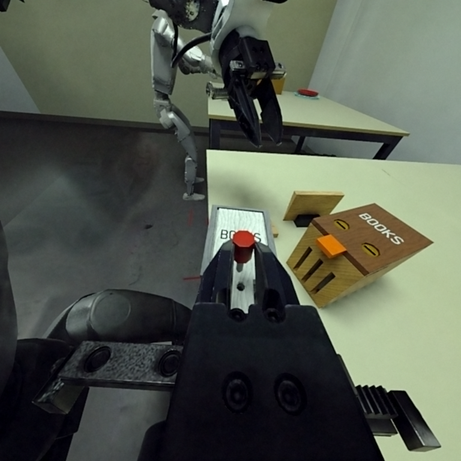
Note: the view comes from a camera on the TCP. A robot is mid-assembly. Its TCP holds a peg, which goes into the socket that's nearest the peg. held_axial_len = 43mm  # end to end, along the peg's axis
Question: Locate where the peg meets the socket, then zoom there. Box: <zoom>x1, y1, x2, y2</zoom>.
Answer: <zoom>200, 230, 300, 330</zoom>
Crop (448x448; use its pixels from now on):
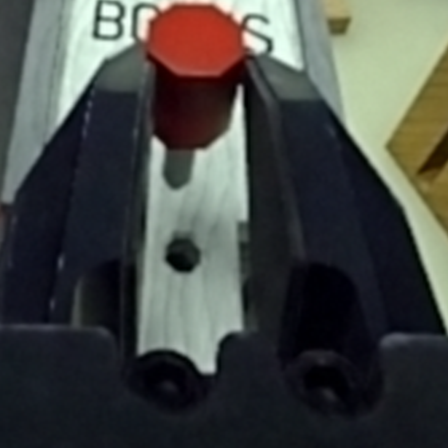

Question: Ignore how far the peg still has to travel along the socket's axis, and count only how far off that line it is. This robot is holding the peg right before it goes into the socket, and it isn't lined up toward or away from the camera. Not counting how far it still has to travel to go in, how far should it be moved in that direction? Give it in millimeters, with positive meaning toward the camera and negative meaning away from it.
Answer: +7.4 mm

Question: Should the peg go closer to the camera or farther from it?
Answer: Closer

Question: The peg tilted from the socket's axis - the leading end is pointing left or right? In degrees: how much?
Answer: Right, 4°

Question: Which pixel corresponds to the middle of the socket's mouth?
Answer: (183, 252)

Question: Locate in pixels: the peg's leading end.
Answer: (175, 184)

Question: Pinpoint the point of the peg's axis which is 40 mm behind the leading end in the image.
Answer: (194, 48)

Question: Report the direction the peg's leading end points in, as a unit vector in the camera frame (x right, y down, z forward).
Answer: [-0.04, 0.70, 0.72]

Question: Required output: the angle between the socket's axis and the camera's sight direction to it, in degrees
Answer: 26°

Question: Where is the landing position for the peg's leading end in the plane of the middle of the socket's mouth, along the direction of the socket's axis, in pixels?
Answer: (168, 211)

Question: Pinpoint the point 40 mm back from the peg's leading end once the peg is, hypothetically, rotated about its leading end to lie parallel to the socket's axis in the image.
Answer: (211, 53)

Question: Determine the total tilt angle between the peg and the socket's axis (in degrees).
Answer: 4°
